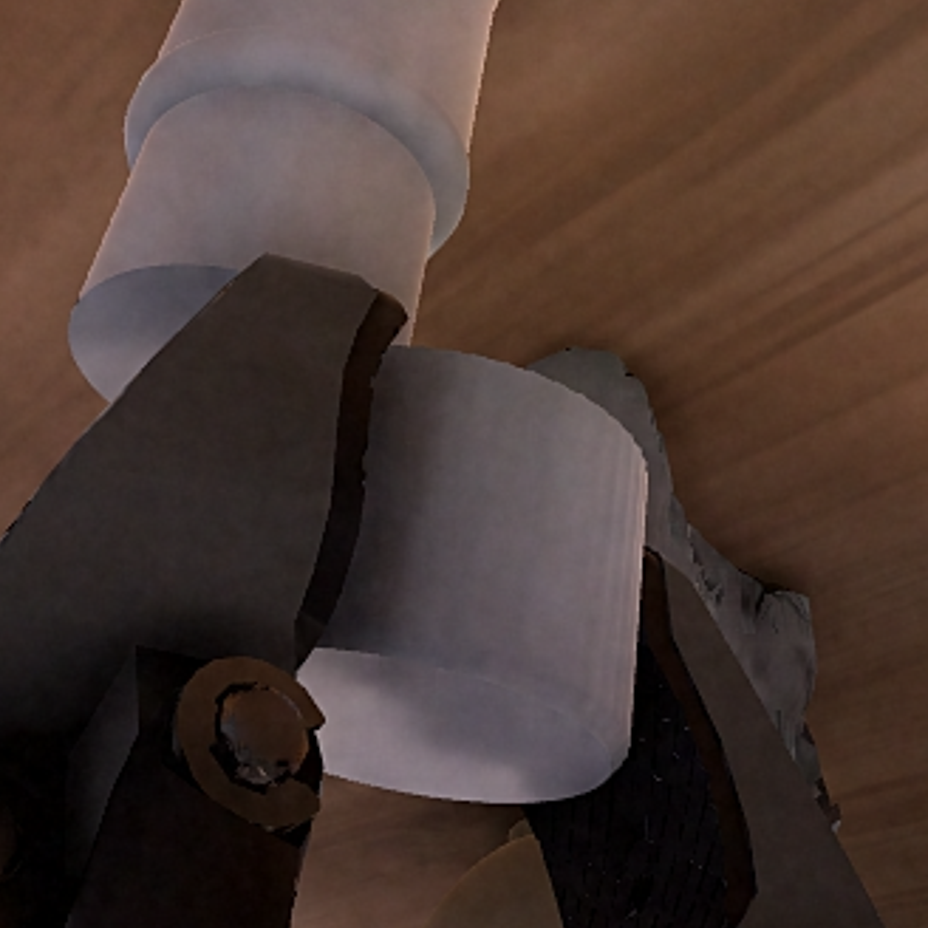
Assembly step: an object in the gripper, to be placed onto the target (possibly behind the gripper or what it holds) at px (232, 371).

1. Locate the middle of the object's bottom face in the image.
[445, 453]
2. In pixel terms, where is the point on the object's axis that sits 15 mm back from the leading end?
[416, 618]
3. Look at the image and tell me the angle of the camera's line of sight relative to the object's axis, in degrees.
64
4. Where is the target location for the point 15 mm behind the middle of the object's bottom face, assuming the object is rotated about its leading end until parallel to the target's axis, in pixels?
[420, 613]
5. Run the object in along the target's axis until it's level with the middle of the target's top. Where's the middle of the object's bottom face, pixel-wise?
[452, 409]
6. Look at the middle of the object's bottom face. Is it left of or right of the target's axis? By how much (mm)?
21.0 mm right
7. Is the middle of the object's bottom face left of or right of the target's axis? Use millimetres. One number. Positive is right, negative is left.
21.0
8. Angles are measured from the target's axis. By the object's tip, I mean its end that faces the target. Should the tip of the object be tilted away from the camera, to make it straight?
Yes
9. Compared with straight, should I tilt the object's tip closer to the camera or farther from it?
Farther from the camera.
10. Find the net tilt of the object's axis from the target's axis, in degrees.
4
